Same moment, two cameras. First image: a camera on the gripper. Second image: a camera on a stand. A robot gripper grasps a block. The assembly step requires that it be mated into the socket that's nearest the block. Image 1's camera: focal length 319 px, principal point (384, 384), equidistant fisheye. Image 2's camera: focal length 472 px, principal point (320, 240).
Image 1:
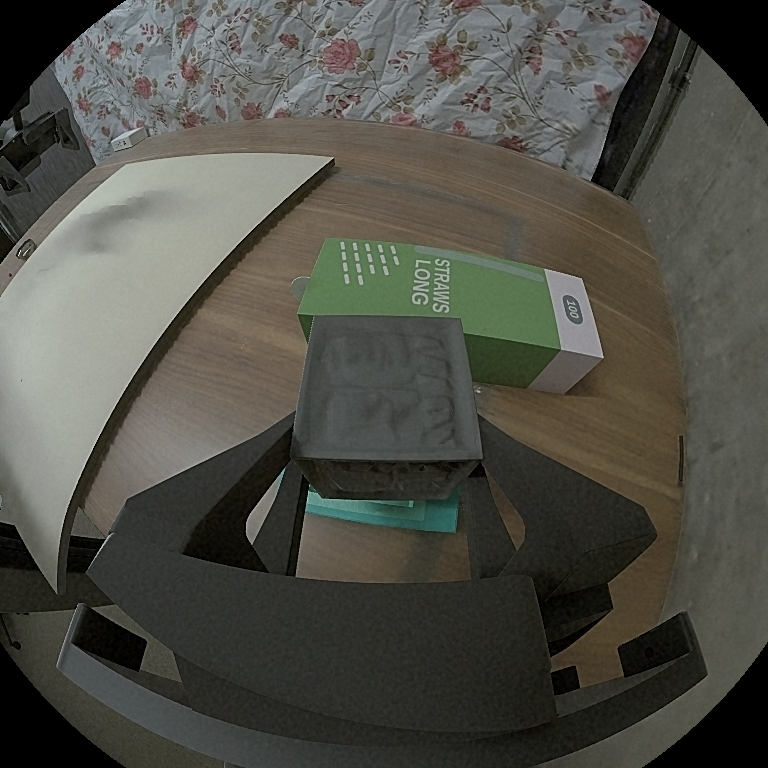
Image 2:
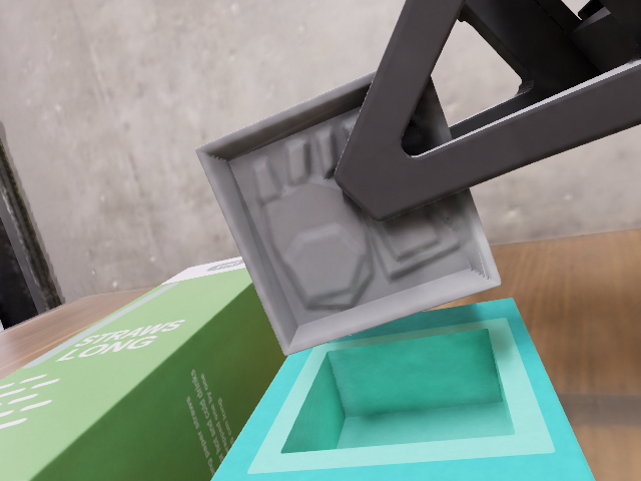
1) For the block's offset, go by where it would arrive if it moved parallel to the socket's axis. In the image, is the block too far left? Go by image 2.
No
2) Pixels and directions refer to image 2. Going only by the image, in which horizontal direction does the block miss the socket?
Rightward
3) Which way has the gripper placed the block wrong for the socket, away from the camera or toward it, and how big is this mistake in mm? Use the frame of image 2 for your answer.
Away from the camera, 8 mm.
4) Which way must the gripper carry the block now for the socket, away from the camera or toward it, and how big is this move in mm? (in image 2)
Toward the camera, 8 mm.
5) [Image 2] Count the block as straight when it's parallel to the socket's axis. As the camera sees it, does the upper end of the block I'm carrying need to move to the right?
Yes
